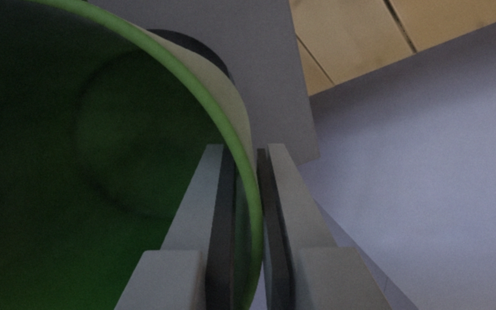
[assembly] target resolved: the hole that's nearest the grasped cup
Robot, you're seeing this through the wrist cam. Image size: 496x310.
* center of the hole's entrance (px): x=163, y=110
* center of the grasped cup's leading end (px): x=161, y=137
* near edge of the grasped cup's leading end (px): x=174, y=45
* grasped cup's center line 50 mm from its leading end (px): x=117, y=171
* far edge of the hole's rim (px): x=157, y=176
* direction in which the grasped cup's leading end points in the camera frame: [-0.02, -0.24, 0.97]
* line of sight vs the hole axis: 21°
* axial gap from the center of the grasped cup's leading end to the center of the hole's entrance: 30.1 mm
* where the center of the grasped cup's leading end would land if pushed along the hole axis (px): x=164, y=112
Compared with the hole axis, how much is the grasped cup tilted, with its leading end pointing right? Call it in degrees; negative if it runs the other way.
13
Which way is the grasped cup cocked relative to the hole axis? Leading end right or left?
right
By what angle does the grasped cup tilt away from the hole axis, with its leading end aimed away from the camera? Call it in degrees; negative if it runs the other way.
12
